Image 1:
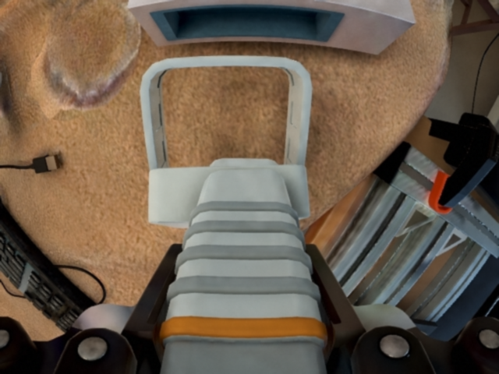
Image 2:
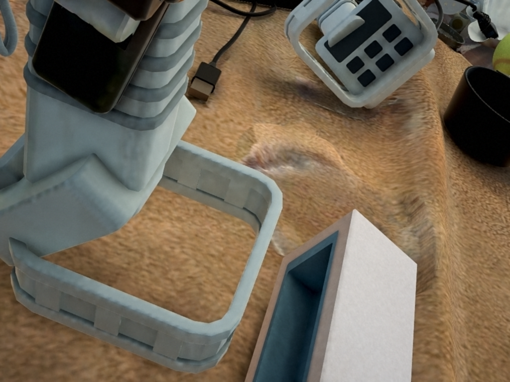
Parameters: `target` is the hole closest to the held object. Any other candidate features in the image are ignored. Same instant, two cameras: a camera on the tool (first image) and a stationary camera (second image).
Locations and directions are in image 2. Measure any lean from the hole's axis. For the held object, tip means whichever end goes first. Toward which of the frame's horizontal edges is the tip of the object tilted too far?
Toward the top edge

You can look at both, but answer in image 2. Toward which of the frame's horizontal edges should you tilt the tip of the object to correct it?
Toward the bottom edge

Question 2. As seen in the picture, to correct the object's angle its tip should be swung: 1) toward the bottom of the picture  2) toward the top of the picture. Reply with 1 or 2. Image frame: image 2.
1

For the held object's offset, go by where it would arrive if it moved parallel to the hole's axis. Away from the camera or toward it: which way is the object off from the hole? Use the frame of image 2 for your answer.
away

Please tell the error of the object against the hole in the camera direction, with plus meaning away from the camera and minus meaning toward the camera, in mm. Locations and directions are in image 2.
+6.1 mm

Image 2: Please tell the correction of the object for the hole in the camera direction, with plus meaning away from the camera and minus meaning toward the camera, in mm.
-6.1 mm

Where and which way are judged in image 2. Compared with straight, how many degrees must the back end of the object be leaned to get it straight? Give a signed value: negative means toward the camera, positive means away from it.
-18°

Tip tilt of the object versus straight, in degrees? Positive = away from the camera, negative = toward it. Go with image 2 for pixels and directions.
-18°

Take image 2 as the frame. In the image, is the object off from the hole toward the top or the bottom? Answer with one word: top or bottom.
top

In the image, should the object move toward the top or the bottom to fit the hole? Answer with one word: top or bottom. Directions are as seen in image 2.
bottom

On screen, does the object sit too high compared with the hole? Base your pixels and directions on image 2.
Yes
